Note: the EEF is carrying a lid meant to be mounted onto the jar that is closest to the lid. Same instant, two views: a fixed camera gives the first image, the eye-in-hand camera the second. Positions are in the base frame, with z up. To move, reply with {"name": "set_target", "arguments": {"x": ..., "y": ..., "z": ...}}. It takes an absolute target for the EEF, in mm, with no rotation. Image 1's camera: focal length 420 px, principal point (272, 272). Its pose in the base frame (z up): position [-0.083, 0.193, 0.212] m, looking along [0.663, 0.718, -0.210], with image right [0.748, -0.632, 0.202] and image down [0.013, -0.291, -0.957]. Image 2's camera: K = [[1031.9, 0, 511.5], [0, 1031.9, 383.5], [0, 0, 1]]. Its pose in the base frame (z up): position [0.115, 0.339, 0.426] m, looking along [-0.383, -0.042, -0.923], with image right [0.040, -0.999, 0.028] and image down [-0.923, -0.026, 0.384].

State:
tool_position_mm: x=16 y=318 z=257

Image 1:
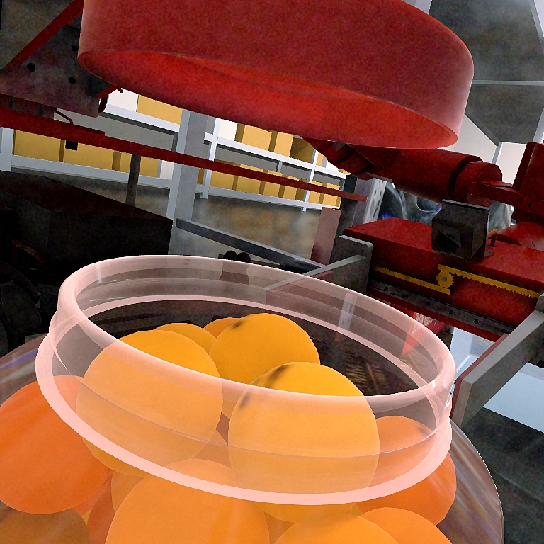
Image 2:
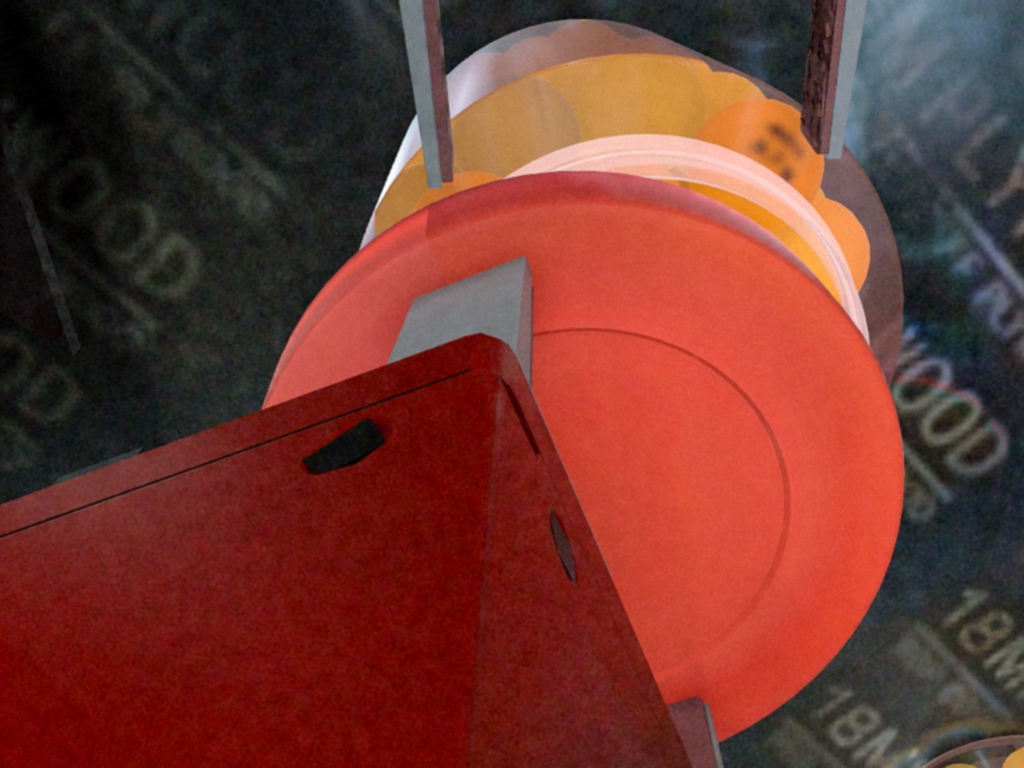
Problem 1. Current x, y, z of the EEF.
x=16 y=318 z=257
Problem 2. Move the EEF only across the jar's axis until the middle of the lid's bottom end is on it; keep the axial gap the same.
{"name": "set_target", "arguments": {"x": 8, "y": 293, "z": 257}}
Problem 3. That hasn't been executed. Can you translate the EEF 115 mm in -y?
{"name": "set_target", "arguments": {"x": 16, "y": 203, "z": 257}}
